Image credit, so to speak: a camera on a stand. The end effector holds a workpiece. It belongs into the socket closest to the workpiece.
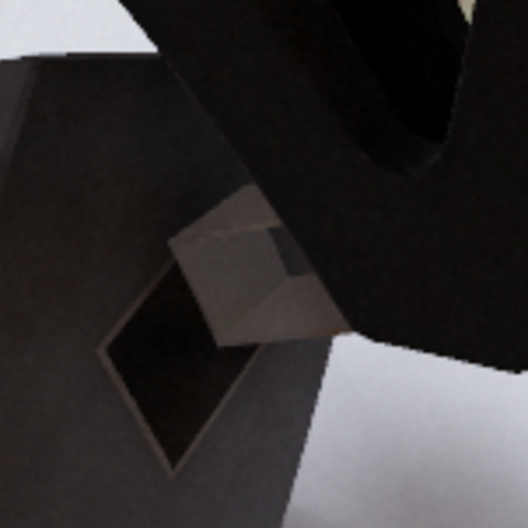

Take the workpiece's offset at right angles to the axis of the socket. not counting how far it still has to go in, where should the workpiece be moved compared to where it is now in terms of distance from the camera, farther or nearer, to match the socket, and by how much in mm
nearer, 1.0 mm
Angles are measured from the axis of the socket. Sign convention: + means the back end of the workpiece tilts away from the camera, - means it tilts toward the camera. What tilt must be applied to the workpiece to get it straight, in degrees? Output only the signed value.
+9.0
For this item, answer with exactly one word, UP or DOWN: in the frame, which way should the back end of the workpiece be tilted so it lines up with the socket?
DOWN
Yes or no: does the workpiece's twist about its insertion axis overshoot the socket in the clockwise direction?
Yes
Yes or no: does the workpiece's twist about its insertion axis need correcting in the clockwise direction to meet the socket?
No
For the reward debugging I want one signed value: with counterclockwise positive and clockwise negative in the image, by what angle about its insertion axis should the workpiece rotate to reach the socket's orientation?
12.7°
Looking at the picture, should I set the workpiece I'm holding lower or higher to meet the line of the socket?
lower
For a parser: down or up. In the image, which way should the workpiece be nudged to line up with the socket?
down
